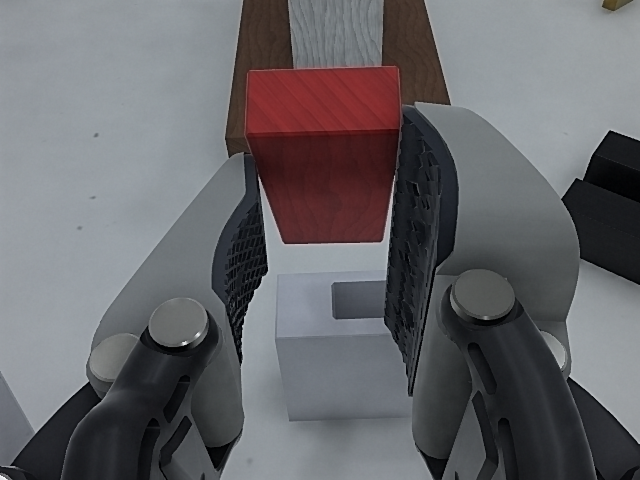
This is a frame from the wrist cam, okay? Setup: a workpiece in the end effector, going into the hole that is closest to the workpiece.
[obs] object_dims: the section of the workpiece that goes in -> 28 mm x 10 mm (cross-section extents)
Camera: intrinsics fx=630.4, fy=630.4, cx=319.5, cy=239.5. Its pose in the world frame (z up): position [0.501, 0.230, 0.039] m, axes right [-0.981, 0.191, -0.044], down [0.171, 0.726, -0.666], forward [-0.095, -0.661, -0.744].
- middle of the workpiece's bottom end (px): x=332, y=235
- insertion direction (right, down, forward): [0.04, 0.67, 0.74]
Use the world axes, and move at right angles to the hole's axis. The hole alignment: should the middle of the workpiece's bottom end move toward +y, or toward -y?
+y
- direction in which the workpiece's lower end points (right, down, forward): [0.05, 0.35, 0.93]
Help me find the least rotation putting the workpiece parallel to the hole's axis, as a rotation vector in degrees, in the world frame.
[21, -4, 0]
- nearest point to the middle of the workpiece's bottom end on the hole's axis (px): x=386, y=236
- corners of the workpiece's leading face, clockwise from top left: x=283, y=227, x=382, y=225, x=383, y=243, x=282, y=245
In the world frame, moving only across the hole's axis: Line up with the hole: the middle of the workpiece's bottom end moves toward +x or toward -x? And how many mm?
14.6 mm -x
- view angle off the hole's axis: 37°
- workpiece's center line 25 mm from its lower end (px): x=329, y=198
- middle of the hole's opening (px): x=383, y=298
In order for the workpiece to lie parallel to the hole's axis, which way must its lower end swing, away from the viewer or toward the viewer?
toward
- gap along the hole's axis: 28.9 mm
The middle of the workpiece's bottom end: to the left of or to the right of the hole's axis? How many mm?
15.1 mm left
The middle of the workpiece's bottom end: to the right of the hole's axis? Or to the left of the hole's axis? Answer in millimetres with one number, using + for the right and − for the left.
-15.1
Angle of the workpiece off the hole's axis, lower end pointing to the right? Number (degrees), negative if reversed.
-1
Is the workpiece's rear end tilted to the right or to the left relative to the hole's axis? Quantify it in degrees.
1° right
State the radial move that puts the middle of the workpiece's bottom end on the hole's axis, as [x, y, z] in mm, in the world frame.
[-14.6, 3.8, 0.0]
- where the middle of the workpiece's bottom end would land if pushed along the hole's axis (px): x=335, y=297
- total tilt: 21°
